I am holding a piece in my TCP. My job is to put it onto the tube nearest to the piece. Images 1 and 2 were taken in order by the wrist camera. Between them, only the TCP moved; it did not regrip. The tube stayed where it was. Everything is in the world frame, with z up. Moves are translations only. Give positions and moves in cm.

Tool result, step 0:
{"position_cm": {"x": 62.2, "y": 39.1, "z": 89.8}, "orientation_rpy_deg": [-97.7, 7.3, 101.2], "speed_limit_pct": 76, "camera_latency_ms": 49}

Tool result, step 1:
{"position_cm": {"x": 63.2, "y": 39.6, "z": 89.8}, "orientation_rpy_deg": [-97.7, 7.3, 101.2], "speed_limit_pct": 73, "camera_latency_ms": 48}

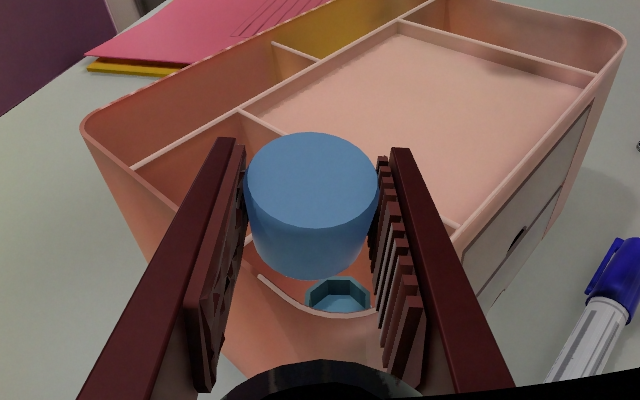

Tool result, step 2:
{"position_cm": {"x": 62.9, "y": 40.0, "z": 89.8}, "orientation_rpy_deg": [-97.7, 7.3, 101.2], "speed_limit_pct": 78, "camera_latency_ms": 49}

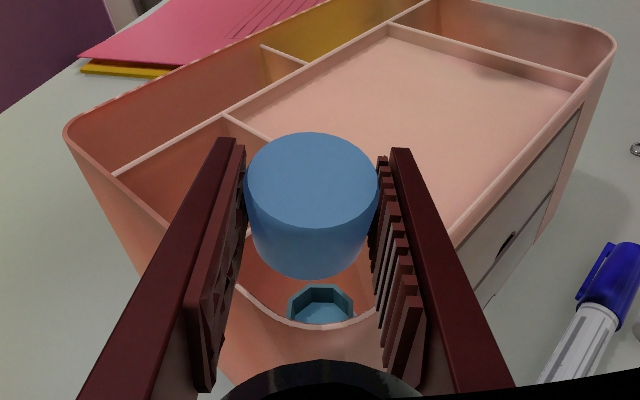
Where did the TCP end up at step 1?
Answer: {"x": 63.2, "y": 39.6, "z": 89.8}
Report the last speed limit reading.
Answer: 78%
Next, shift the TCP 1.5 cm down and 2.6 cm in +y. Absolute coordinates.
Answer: {"x": 62.9, "y": 42.6, "z": 88.3}
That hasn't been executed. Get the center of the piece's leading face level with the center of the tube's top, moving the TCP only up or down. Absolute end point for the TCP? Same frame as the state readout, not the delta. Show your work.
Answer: Now at {"x": 62.9, "y": 40.0, "z": 89.8}
Move by {"x": 0.0, "y": 0.0, "z": -3.3}
x: 62.9 + 0.0 = 62.9
y: 40.0 + 0.0 = 40.0
z: 89.8 - 3.3 = 86.5
Answer: {"x": 62.9, "y": 40.0, "z": 86.5}
